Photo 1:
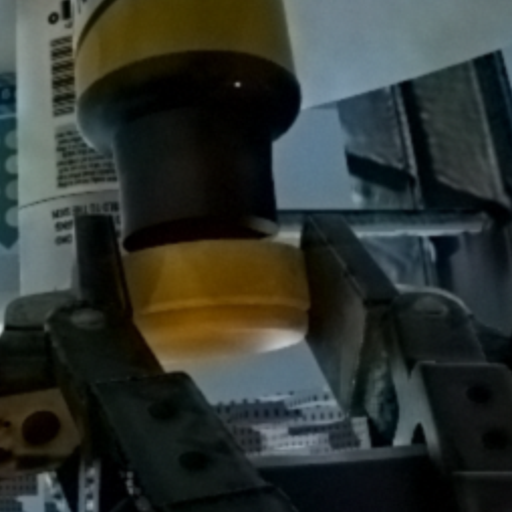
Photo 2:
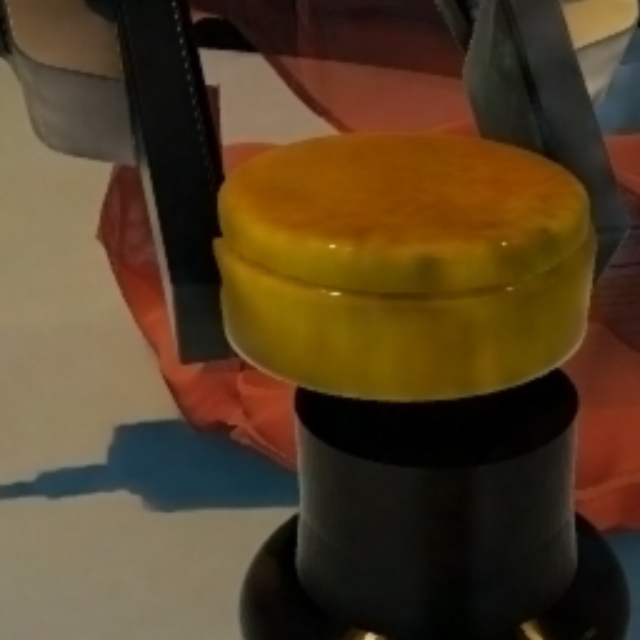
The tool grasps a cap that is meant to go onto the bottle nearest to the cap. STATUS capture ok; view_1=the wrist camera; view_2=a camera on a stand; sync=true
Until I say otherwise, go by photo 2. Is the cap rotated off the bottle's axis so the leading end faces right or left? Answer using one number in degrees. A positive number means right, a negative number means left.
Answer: 0
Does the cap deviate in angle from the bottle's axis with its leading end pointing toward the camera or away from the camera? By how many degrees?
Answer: 0°
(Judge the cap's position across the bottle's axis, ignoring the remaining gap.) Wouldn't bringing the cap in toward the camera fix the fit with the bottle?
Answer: Yes
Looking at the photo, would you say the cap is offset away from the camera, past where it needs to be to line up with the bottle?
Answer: Yes
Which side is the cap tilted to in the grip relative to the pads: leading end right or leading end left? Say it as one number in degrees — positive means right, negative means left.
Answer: -2
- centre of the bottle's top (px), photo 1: (201, 239)
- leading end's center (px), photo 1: (200, 268)
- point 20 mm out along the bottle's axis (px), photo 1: (208, 339)
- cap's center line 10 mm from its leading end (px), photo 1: (204, 319)
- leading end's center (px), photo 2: (408, 314)
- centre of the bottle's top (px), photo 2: (438, 394)
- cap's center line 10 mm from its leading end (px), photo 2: (407, 229)
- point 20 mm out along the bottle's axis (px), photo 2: (437, 223)
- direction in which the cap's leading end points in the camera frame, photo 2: [-0.06, 0.85, 0.52]
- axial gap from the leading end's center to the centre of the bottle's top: 7 mm
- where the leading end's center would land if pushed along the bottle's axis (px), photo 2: (409, 372)
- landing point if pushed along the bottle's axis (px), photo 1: (198, 231)
